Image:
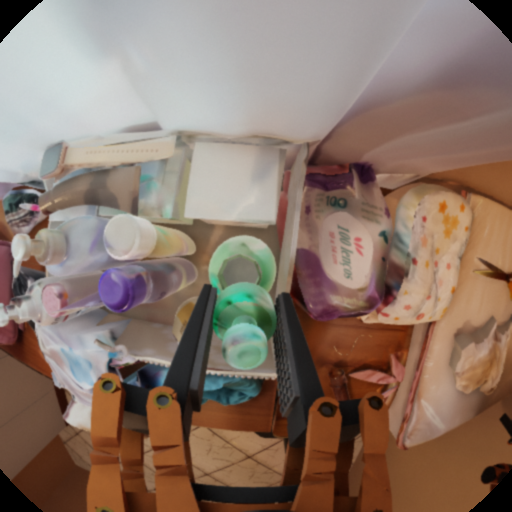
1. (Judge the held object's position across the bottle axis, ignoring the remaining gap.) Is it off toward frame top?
No

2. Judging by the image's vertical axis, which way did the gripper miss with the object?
Down

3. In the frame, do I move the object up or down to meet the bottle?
up

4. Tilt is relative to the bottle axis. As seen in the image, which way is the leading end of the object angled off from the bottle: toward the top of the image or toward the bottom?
top

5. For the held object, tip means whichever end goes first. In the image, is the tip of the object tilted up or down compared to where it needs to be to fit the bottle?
up

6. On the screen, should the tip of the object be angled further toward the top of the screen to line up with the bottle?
No

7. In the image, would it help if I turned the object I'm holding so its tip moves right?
Yes

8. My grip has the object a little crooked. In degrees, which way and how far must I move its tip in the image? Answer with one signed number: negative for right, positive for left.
-2°

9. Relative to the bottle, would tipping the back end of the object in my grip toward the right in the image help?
No

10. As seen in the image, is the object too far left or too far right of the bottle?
Too far right
